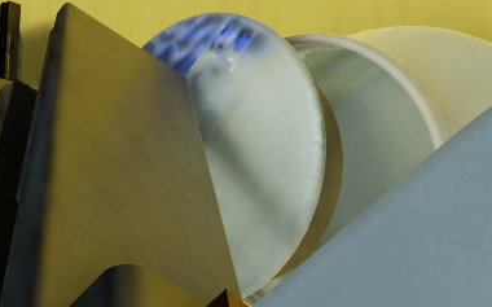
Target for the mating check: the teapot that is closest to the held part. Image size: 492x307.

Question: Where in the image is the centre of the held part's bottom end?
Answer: [237, 164]

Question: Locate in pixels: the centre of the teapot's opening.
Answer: [295, 174]

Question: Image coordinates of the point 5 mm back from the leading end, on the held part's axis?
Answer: [223, 161]

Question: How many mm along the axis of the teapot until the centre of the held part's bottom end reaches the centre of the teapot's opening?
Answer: 2.8 mm

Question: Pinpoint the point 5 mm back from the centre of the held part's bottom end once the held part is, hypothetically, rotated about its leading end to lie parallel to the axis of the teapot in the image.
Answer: [223, 163]

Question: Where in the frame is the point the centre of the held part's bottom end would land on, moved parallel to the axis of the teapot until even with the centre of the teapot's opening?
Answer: [244, 165]

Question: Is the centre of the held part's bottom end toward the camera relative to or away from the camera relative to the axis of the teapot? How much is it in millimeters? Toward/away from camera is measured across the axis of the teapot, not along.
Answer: Away, 13.2 mm

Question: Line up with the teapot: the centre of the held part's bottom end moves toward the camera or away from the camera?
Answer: Toward

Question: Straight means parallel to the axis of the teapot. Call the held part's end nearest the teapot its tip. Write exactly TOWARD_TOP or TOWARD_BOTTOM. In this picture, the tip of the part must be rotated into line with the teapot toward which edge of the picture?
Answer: TOWARD_TOP

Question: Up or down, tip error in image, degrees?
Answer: Down 4.6°

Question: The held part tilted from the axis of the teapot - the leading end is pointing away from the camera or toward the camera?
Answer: Toward

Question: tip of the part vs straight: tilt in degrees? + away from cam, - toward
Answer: -2.2°

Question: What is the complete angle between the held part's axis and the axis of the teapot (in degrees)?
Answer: 5.1°
